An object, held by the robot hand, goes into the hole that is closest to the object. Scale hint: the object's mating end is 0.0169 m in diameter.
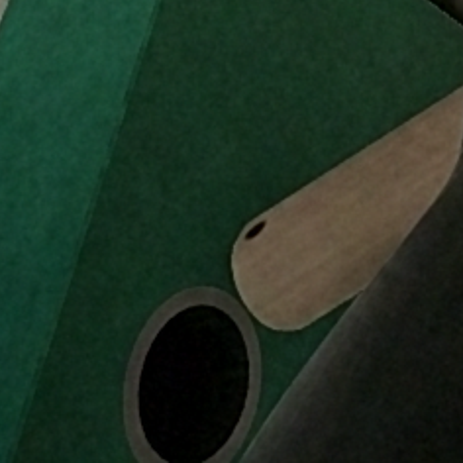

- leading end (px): x=267, y=280
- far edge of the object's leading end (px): x=302, y=275

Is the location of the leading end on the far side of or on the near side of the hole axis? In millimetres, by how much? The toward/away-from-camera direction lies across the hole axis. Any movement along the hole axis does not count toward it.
8.2 mm to the near side

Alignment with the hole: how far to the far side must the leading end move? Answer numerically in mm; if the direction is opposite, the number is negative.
8.2

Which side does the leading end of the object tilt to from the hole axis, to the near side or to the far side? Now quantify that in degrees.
6.0° to the near side

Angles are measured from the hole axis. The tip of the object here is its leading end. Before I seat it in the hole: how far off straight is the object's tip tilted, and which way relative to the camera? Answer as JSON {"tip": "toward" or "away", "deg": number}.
{"tip": "toward", "deg": 6.0}
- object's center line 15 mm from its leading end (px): x=354, y=224
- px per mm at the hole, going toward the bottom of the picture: 7.3

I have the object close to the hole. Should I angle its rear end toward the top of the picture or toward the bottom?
Bottom

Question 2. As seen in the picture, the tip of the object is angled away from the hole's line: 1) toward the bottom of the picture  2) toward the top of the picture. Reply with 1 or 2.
1
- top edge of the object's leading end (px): x=249, y=226
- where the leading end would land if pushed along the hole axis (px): x=152, y=308
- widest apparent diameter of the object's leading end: 115 px
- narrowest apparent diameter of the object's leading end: 71 px
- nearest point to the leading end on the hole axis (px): x=311, y=356
